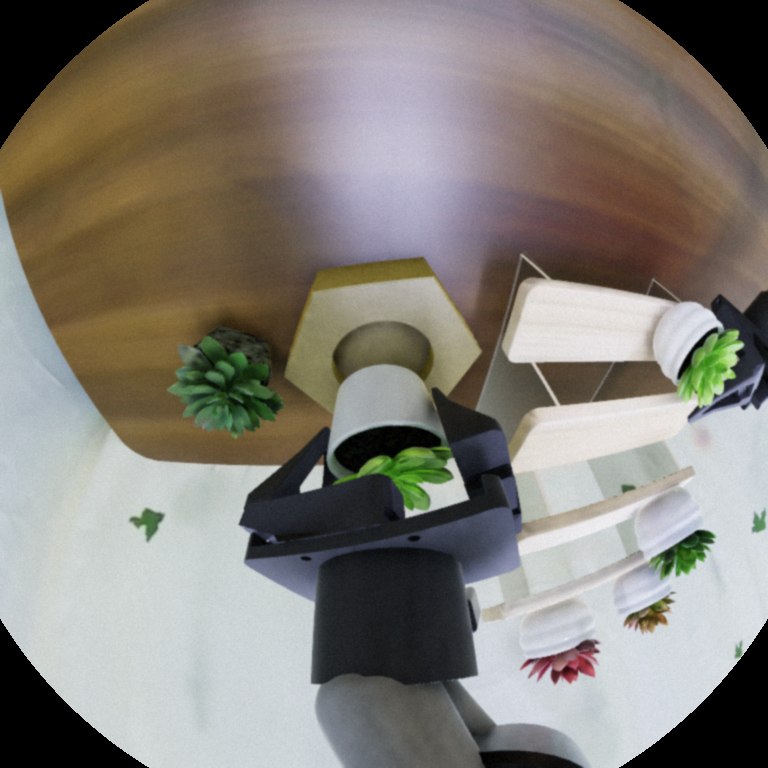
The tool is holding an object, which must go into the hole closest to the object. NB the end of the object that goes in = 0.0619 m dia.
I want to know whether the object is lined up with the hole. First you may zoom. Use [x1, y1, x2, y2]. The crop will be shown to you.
[250, 240, 530, 520]
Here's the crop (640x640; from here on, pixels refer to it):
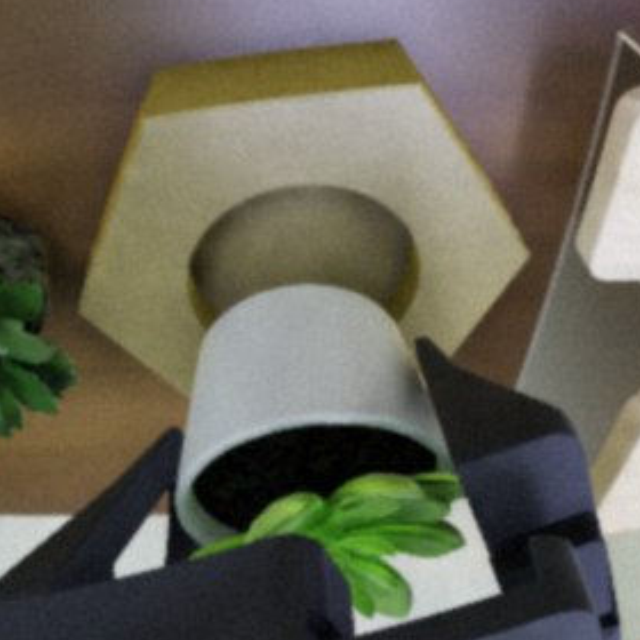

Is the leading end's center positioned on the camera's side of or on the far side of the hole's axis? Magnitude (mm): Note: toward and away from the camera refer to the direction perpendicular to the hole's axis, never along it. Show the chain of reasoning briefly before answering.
Leading end at (301, 358), hole at (304, 284)
Gap along the axis ≈ 10.7 mm
Pushed straight in, it lands at (298, 333)
Its miss has a component of 47.9 px away from the camera
Scale that way ≈ 2.51 px/mm
Offset = 47.9 / 2.51 = 19.1 mm
Final answer: 19.1 mm to the far side
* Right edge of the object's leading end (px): (400, 346)
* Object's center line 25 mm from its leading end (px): (308, 425)
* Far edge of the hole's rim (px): (314, 364)
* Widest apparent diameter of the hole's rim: 235 px
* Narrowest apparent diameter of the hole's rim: 179 px
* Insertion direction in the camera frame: [-0.09, -0.69, 0.72]
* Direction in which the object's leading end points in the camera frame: [-0.09, -0.69, 0.72]
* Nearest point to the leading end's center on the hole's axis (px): (308, 309)
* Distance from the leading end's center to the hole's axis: 19.4 mm
